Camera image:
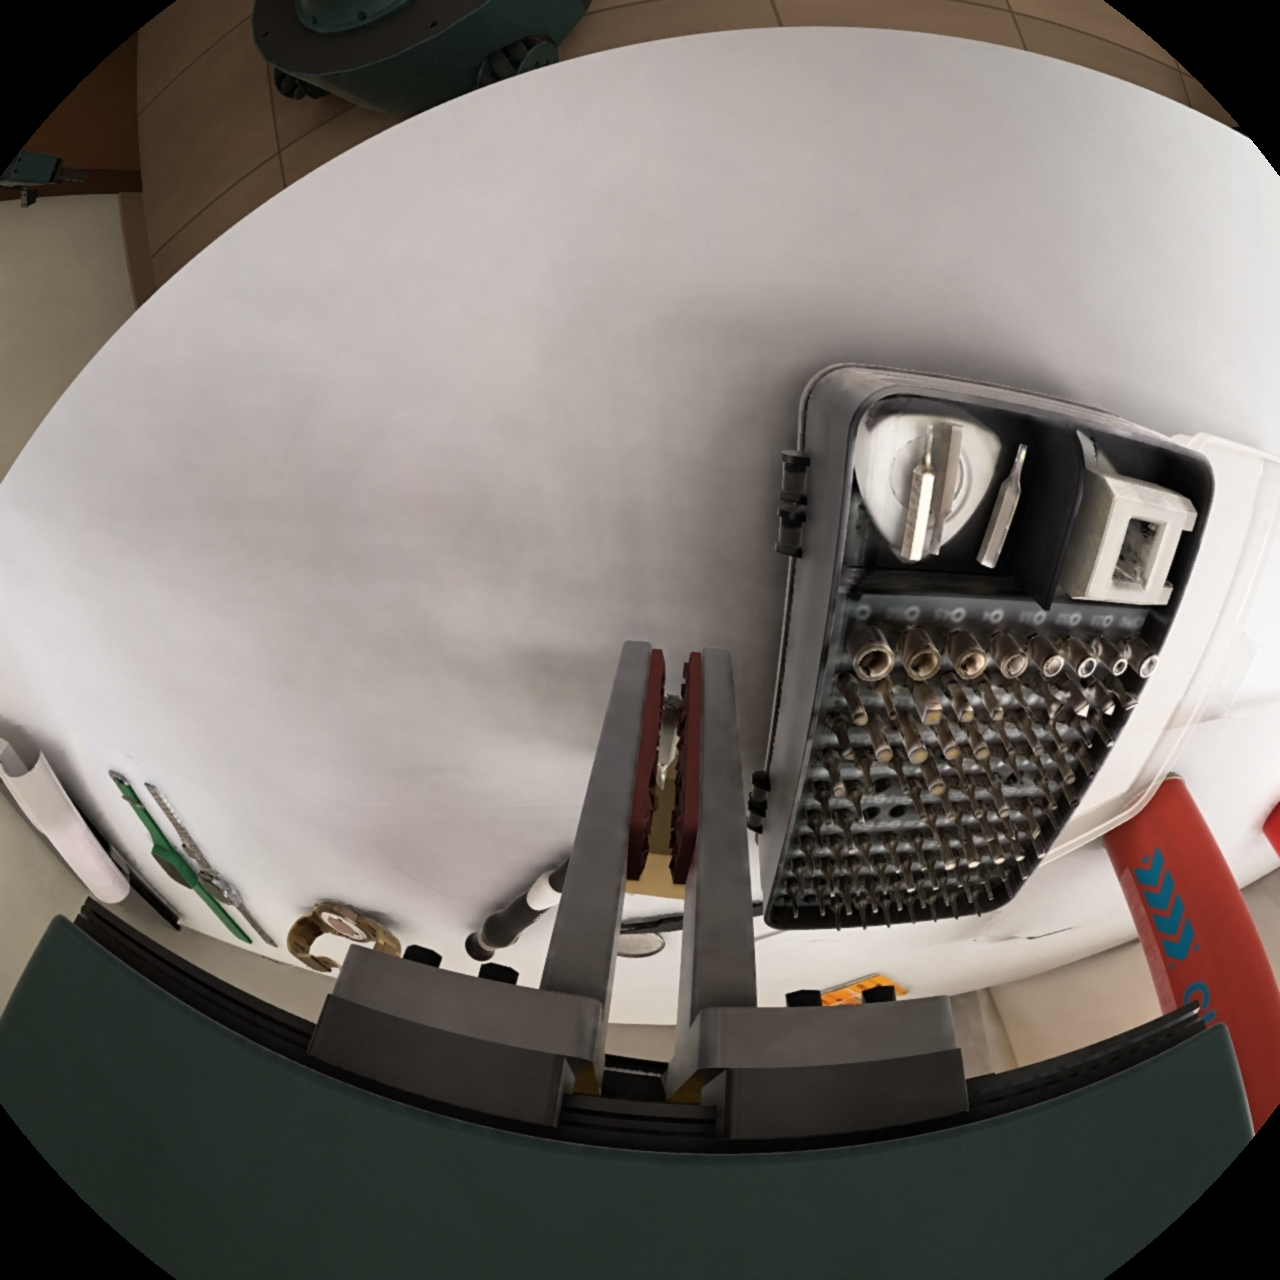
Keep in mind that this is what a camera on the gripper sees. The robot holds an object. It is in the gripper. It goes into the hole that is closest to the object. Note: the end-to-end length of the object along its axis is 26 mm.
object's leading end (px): (659, 785)
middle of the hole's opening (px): (649, 802)
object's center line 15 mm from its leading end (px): (666, 739)
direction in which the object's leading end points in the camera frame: [-0.07, 0.81, 0.58]
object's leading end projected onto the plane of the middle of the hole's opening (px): (659, 795)
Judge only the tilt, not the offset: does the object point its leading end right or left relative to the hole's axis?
left
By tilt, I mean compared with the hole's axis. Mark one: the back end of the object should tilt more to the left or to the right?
left
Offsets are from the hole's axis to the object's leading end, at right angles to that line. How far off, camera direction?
1.9 mm too far from the camera.
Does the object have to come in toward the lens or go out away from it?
in
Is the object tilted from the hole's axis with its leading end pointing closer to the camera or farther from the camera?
closer
